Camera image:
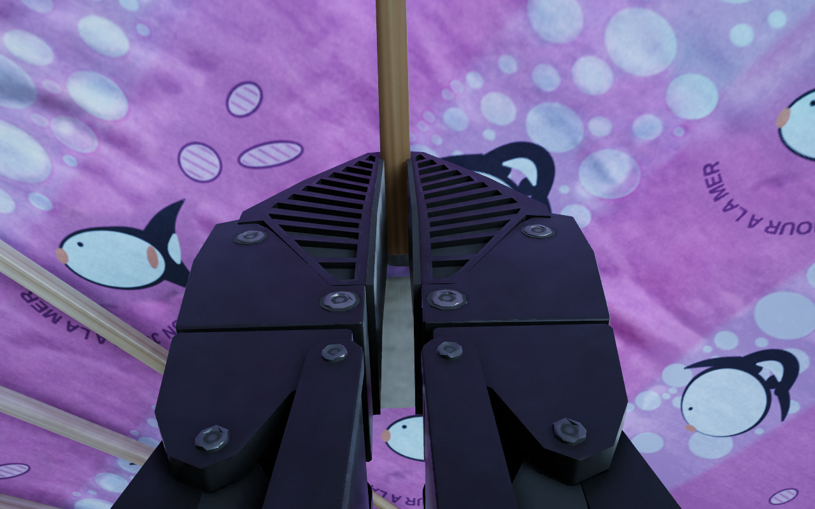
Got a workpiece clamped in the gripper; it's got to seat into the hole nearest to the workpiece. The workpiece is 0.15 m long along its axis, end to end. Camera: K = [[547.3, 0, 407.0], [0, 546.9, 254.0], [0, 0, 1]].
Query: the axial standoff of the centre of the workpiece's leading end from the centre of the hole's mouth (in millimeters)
3.0 mm

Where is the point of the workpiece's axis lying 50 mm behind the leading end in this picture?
[392, 51]

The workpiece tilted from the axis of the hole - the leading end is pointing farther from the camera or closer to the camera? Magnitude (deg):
closer, 1°

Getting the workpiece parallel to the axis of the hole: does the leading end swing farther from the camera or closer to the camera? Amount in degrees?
farther, 1°

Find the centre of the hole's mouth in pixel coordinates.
[404, 259]

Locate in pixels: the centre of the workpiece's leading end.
[398, 252]

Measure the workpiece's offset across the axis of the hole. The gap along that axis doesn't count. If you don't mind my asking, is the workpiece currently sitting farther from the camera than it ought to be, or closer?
closer

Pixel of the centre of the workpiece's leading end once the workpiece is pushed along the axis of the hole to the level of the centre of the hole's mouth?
[398, 262]

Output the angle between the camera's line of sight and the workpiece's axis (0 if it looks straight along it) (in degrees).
64°

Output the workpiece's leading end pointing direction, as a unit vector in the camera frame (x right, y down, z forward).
[0.02, 0.90, 0.44]

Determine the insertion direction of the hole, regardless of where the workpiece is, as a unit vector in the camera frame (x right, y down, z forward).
[0.02, 0.89, 0.46]

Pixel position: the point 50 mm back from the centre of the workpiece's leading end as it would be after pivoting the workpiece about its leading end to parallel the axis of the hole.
[391, 51]
